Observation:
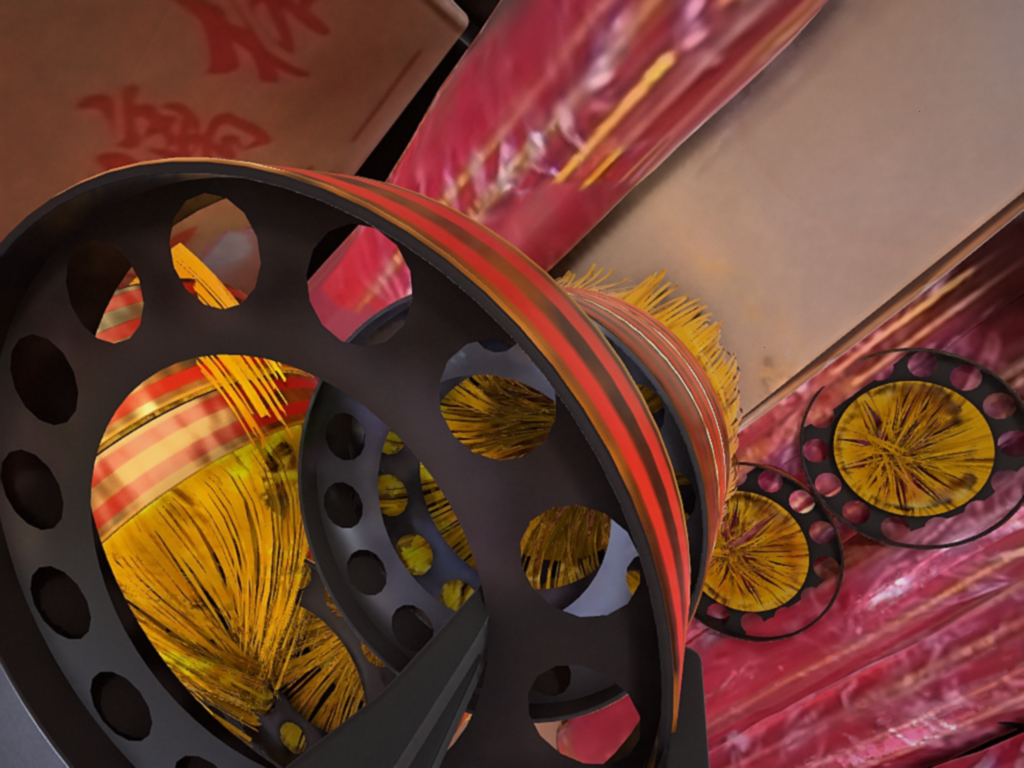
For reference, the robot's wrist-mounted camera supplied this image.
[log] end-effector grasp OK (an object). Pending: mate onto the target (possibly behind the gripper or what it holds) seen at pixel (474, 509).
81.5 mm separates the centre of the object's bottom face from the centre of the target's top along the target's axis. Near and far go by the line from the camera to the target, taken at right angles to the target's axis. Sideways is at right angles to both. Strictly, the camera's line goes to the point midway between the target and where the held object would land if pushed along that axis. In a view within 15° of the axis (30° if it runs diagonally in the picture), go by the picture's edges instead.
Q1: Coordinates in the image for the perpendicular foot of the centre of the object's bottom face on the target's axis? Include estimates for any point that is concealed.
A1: [327, 610]
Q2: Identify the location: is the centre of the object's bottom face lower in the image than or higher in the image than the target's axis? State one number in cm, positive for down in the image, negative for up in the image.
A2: -1.49
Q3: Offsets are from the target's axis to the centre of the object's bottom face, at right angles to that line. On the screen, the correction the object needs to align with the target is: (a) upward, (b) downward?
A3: (b) downward
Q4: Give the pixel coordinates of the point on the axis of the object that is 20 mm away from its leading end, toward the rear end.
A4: [275, 580]
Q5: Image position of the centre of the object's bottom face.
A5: [331, 536]
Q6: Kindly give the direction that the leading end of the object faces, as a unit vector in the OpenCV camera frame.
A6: [0.33, -0.24, 0.91]
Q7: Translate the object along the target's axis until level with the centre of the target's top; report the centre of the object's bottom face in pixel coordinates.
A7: [479, 458]
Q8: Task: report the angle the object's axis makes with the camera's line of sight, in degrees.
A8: 45
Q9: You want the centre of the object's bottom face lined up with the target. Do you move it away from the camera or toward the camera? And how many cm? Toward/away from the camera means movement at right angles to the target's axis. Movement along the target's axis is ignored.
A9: 1.26 cm away
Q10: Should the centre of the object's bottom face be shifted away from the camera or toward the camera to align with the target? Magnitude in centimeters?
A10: 1.26 cm away
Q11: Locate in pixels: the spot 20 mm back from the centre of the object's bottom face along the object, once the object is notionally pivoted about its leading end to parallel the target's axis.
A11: [269, 569]
